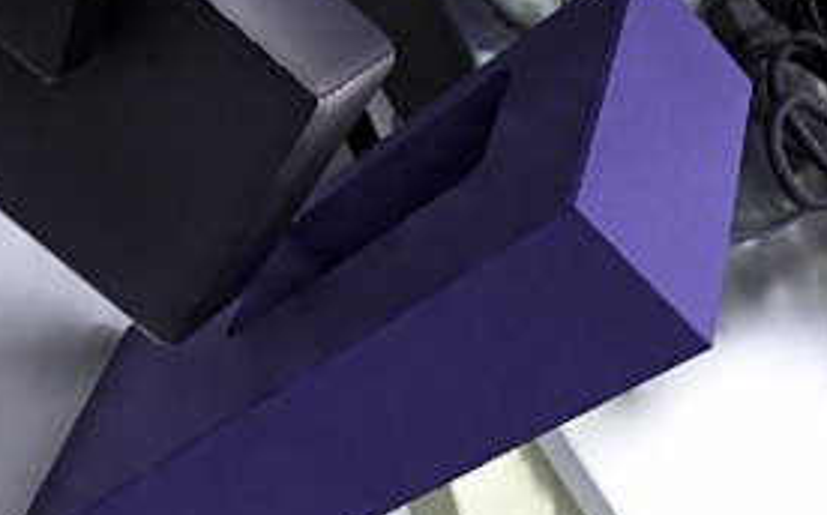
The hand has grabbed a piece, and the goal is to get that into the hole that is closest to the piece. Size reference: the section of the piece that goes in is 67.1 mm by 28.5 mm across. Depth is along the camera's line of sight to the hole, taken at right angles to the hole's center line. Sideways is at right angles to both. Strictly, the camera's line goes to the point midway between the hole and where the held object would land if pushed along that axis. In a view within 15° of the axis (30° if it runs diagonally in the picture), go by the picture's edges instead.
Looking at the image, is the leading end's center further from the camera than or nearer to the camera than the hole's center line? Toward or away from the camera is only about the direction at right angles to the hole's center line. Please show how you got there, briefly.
Leading end at [284, 210], hole at [363, 207]
Gap along the axis ≈ 13.5 mm
Pushed straight in, it lands at [342, 261]
Its miss has a component of 20.7 px nearer to the camera
Scale that way ≈ 1.59 px/mm
Offset = 20.7 / 1.59 = 13.0 mm
Answer: Nearer

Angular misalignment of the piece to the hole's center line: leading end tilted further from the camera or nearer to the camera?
Nearer
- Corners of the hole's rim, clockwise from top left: [271, 237], [517, 58], [479, 169], [220, 345]
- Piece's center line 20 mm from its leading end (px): [192, 131]
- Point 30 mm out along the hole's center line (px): [236, 90]
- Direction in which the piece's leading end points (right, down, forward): [0.75, 0.64, 0.17]
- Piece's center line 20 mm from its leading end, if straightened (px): [191, 129]
